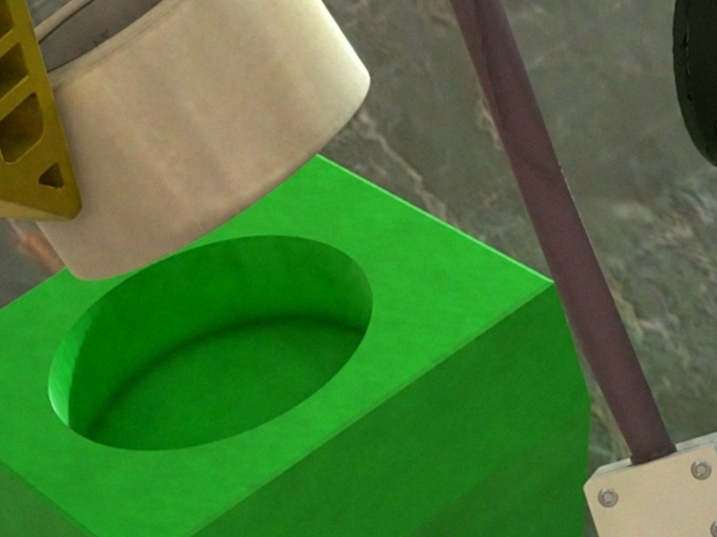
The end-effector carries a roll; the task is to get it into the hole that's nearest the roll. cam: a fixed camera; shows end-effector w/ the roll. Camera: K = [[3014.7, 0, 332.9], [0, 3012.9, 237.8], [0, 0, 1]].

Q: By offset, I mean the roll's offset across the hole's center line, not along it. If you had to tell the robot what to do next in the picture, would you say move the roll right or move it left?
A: I'd say move it left.
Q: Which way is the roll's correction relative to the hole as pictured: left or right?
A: Left
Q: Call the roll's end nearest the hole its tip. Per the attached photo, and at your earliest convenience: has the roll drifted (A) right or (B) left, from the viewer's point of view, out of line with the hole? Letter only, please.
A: A
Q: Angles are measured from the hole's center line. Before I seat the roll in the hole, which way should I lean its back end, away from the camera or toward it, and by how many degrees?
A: Toward the camera, by 17 degrees.
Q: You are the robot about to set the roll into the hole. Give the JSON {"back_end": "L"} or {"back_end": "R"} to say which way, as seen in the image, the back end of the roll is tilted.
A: {"back_end": "L"}
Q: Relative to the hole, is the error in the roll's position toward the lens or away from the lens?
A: Toward the lens
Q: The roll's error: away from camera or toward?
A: Toward the camera.
